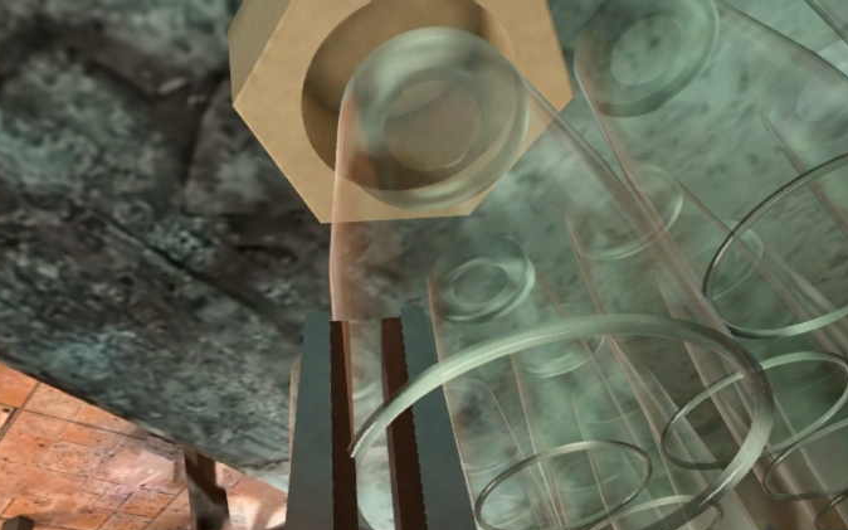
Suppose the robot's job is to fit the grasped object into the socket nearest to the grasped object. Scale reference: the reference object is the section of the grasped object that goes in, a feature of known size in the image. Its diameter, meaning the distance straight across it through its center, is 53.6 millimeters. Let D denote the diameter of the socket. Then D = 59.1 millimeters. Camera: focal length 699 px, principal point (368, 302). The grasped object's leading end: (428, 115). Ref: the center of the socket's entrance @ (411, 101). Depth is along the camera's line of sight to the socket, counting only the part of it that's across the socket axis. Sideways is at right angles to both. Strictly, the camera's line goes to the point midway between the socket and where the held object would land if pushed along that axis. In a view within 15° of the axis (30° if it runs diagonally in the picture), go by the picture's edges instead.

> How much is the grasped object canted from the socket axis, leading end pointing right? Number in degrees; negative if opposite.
1
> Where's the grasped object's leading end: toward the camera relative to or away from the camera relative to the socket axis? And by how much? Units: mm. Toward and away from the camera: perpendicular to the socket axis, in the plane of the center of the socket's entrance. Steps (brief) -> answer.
Leading end at (428, 115), socket at (411, 101)
Gap along the axis ≈ 13.5 mm
Pushed straight in, it lands at (417, 88)
Its miss has a component of 9.0 px toward the camera
Scale that way ≈ 3.25 px/mm
Offset = 9.0 / 3.25 = 2.8 mm
Answer: Toward, 2.8 mm
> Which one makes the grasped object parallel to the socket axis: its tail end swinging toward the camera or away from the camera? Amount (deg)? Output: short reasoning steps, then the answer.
Leading end at (428, 115)
50 mm back along its center line: (472, 235)
If it were straight, that would be at (483, 247)
The difference has a component of 14.3 px toward the camera
At about 3.5 px/mm, that's 14.3 / 3.5 = 4.1 mm
Its tail end leans asin(4.1 / 50) = 5° that way, so its leading end points away from the camera
Answer: Away, 5°
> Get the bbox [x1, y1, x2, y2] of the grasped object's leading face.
[338, 25, 516, 191]
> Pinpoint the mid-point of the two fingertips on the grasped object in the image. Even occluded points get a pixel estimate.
(365, 349)
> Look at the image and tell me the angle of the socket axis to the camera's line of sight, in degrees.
33°
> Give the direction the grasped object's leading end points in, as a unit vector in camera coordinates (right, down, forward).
[-0.11, -0.67, 0.73]
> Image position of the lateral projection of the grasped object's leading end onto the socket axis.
(422, 128)
